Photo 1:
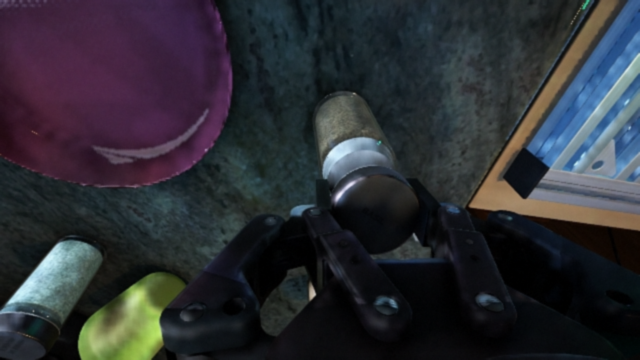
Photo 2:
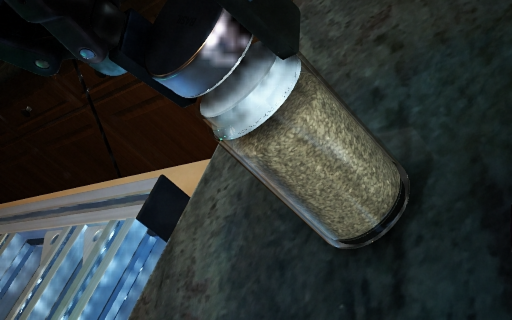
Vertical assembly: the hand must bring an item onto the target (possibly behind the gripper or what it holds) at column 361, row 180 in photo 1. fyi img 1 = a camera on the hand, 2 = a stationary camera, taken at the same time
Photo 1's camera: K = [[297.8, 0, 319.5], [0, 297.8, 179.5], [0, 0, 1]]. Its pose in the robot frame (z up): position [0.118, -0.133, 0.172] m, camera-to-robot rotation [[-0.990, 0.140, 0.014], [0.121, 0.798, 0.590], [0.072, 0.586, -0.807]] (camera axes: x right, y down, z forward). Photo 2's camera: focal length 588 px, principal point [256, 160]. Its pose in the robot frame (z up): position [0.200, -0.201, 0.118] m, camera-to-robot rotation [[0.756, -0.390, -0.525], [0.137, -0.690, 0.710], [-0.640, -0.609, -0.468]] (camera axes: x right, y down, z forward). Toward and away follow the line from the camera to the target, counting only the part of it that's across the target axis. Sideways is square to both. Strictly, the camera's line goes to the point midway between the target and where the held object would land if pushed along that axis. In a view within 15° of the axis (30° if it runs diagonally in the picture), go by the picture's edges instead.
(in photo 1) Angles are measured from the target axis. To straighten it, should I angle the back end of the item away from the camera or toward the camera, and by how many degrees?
Away from the camera, 14 degrees
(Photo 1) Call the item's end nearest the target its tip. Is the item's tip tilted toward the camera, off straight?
No.
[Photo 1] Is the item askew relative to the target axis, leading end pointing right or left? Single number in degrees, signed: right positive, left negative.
-5
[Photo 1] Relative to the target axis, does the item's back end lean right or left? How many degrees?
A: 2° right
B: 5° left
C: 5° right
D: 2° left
C
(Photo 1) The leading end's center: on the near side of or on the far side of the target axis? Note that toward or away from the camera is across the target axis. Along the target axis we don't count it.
far side
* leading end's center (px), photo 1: [370, 205]
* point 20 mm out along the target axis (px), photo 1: [369, 204]
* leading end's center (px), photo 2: [213, 42]
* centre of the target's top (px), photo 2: [235, 75]
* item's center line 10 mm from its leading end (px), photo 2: [192, 27]
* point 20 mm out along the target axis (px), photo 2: [196, 34]
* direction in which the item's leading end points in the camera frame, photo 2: [0.68, 0.39, 0.62]
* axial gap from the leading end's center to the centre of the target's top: 11.3 mm
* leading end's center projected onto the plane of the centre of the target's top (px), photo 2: [234, 64]
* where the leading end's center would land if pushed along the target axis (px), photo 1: [366, 191]
